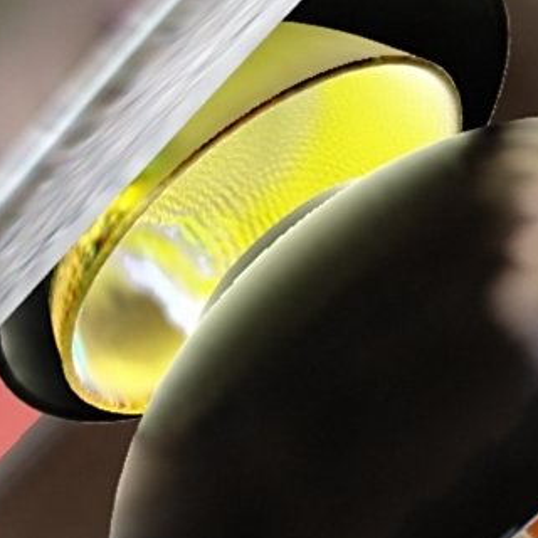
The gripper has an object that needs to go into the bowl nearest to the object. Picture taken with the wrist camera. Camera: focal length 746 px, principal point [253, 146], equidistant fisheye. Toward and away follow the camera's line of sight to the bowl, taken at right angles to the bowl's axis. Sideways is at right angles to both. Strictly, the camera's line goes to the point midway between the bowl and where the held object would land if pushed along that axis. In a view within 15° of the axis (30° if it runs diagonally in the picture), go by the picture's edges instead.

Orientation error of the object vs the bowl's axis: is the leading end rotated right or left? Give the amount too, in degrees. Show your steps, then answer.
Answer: Leading end at [302, 280]
50 mm back along its center line: [448, 436]
If it were straight, that would be at [444, 440]
The difference has a component of 5.2 px right
At about 4.72 px/mm, that's 5.2 / 4.72 = 1.1 mm
Its rear end leans asin(1.1 / 50) = 1° that way, so its leading end points left
So: Left, 1°
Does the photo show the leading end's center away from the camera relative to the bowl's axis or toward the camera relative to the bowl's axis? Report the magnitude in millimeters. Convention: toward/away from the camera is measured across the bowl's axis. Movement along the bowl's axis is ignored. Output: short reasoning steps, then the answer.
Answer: Leading end at [302, 280], bowl at [281, 258]
Gap along the axis ≈ 5.3 mm
Pushed straight in, it lands at [288, 265]
Its miss has a component of 9.9 px away from the camera
Scale that way ≈ 1.77 px/mm
Offset = 9.9 / 1.77 = 5.6 mm
So: Away, 5.6 mm
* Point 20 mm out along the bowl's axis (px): [335, 320]
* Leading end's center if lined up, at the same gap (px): [295, 274]
